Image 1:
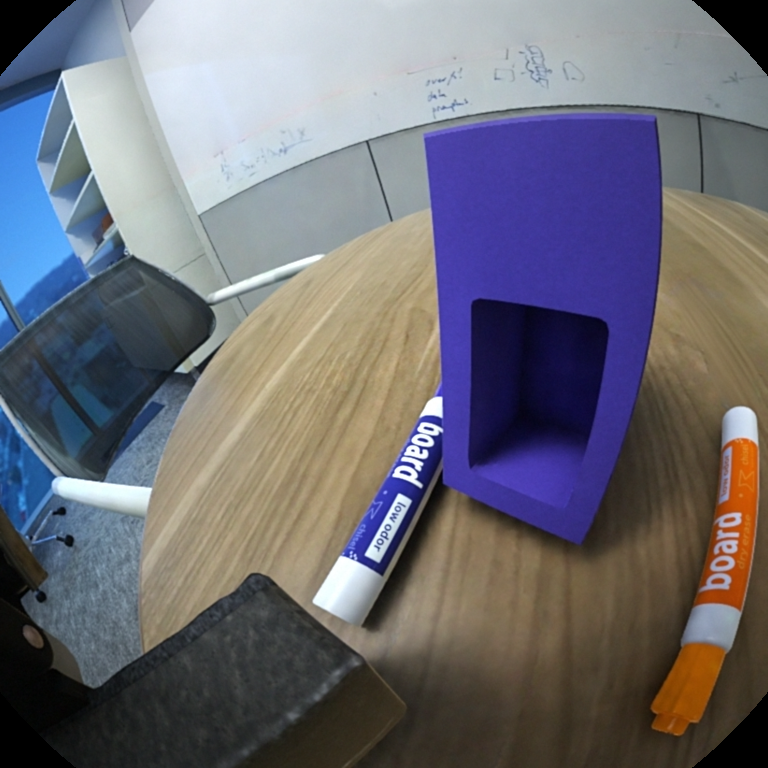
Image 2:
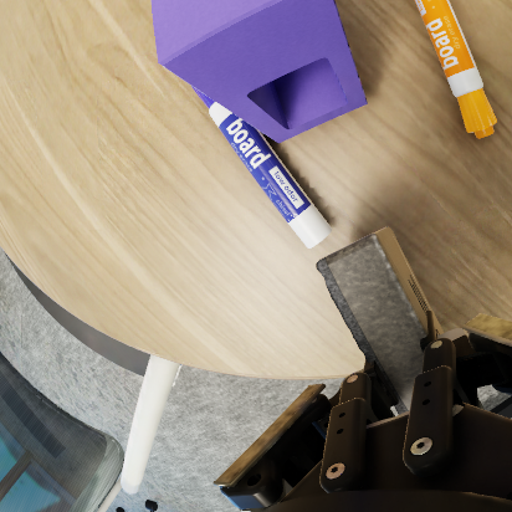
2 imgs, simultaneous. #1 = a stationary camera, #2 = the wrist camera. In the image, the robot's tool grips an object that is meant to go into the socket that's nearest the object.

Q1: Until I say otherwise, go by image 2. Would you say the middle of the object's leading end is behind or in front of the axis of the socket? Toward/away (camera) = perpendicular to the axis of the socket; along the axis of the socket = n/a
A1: behind
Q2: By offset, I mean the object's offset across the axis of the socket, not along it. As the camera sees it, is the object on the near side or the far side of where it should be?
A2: the far side
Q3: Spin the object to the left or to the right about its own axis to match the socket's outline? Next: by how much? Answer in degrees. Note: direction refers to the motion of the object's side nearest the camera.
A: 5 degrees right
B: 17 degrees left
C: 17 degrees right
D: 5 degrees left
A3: A
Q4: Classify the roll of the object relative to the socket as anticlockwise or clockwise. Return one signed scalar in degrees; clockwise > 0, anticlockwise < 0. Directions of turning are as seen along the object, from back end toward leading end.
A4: -5
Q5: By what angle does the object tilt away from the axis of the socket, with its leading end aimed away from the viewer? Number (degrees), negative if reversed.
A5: -1
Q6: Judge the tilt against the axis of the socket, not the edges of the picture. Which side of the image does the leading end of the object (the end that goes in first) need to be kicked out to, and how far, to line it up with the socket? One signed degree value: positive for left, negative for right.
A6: -3°
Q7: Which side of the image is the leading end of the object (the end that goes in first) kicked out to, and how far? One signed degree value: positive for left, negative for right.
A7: 3°
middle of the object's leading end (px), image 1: (344, 653)
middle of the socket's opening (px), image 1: (527, 413)
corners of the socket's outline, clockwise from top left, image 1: (469, 296), (612, 320), (566, 511), (467, 470)
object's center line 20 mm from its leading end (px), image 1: (282, 709)
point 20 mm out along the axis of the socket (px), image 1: (488, 460)
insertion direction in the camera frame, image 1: [0.68, -0.40, 0.61]
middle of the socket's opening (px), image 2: (304, 99)
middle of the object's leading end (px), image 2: (355, 241)
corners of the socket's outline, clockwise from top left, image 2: (244, 94), (327, 55), (349, 103), (288, 130)
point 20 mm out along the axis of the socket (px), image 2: (320, 141)
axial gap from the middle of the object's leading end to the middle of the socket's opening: 6.1 cm
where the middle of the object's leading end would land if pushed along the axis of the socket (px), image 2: (309, 126)
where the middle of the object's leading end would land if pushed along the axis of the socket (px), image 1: (492, 499)
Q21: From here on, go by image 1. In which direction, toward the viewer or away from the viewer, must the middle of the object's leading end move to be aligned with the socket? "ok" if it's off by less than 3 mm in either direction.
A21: toward
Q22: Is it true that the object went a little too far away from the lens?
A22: Yes
